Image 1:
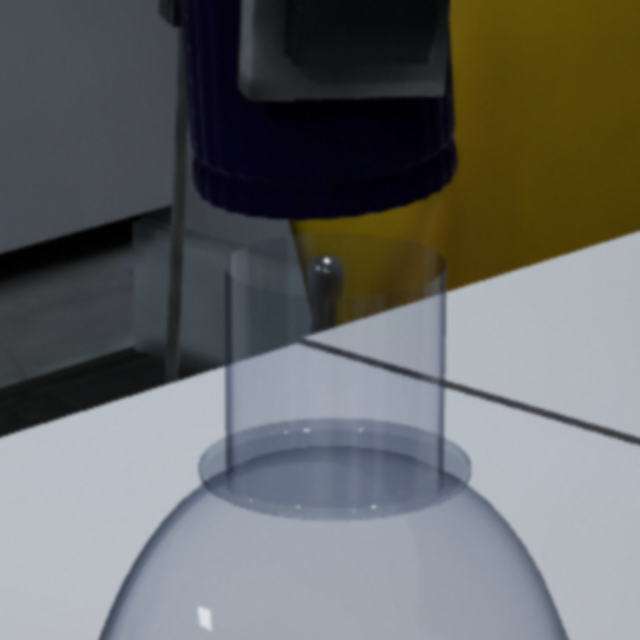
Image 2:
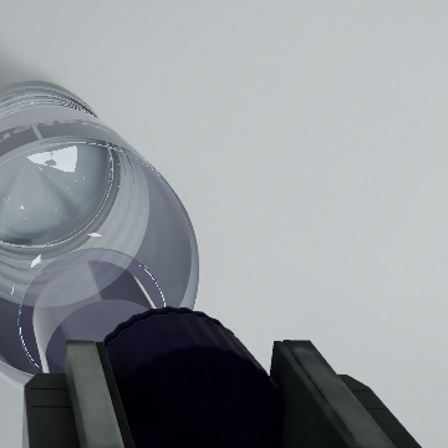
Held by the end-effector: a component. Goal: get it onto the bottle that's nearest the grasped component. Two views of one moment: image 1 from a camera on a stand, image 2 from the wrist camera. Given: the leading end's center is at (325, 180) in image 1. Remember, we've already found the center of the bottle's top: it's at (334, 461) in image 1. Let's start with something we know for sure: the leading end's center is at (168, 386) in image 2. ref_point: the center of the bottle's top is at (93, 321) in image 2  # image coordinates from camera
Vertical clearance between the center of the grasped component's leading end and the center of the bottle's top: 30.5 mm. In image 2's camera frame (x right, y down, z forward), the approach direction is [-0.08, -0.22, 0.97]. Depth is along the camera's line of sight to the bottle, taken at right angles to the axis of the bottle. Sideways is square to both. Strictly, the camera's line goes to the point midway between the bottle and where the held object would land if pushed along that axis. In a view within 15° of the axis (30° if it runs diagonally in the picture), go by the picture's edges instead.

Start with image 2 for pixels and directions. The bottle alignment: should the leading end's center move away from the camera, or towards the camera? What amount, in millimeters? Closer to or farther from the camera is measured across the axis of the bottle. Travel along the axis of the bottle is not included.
5.4 mm towards
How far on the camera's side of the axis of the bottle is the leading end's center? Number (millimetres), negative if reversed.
-5.4
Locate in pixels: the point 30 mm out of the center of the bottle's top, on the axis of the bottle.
(116, 377)
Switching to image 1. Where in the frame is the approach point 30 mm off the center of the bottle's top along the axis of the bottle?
(335, 207)
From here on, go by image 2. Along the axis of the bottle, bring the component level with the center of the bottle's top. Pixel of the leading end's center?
(137, 328)
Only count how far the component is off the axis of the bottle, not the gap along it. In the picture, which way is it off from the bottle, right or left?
right
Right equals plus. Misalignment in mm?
7.6 mm
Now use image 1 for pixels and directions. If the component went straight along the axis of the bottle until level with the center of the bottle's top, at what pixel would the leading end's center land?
(324, 434)
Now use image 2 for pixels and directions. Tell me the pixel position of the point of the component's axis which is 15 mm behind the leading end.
(184, 416)
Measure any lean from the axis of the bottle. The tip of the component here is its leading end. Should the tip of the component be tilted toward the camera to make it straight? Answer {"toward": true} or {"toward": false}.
{"toward": true}
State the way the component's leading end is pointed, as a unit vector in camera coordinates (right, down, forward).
[-0.06, -0.15, 0.99]
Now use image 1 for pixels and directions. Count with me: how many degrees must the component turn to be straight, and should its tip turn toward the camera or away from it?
3 degrees, toward the camera.
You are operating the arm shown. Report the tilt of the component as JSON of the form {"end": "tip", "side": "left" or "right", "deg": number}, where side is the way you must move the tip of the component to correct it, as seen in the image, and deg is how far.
{"end": "tip", "side": "left", "deg": 4}
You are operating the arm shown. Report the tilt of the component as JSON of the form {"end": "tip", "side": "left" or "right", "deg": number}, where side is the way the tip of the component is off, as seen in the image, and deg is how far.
{"end": "tip", "side": "right", "deg": 4}
